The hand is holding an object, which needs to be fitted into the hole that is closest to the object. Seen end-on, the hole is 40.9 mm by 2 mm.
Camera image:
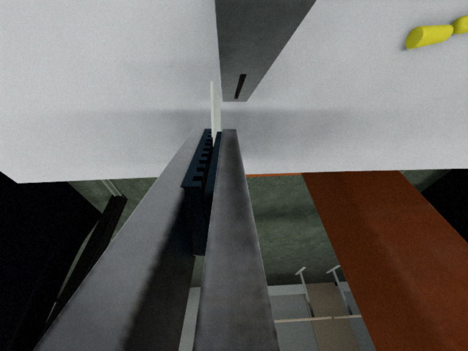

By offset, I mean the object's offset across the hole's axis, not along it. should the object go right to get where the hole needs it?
yes
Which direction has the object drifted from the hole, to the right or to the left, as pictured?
It has drifted to the left.
